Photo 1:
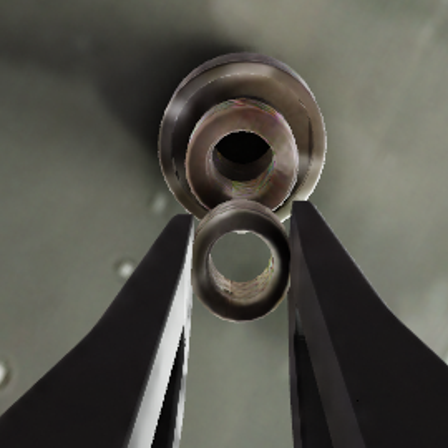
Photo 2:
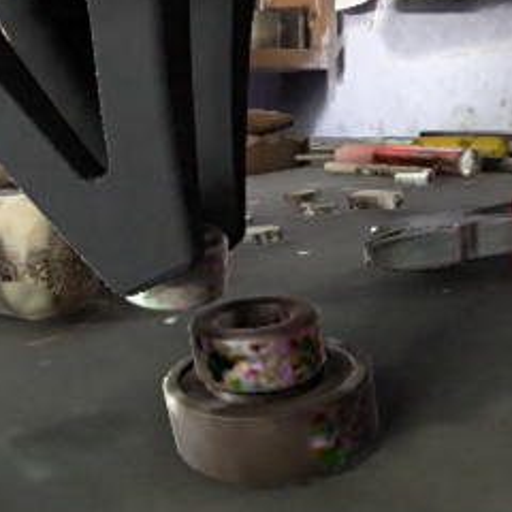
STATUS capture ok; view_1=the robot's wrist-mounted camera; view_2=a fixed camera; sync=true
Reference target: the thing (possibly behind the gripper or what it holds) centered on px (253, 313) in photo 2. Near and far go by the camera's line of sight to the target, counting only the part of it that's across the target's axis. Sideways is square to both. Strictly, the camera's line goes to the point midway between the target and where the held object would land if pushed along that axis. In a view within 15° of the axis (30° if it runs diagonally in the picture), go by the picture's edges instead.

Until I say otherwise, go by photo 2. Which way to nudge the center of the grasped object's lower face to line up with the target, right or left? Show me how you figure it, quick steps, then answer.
Leading end at (173, 293), target at (253, 313)
Gap along the axis ≈ 2.5 mm
Pushed straight on, it lands at (176, 310)
Its miss has a component of 75.8 px left
Scale that way ≈ 6.8 px/mm
Offset = 75.8 / 6.8 = 11.1 mm
So: Right
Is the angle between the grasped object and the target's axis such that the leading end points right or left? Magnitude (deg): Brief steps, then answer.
Leading end at (173, 293)
10 mm back along its center line: (173, 225)
If it were straight, that would be at (165, 224)
The difference has a component of 8.2 px right
At about 6.77 px/mm, that's 8.2 / 6.77 = 1.2 mm
Its tail end leans asin(1.2 / 10) = 7° that way, so its leading end points left
So: 7 degrees left
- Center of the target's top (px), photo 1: (242, 164)
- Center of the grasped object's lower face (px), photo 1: (240, 249)
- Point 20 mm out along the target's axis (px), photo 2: (238, 168)
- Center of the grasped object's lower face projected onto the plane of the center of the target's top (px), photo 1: (240, 243)
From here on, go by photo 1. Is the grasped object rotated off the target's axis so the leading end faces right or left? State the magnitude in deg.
0 degrees
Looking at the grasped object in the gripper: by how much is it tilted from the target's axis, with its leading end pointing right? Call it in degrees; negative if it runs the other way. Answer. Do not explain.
0
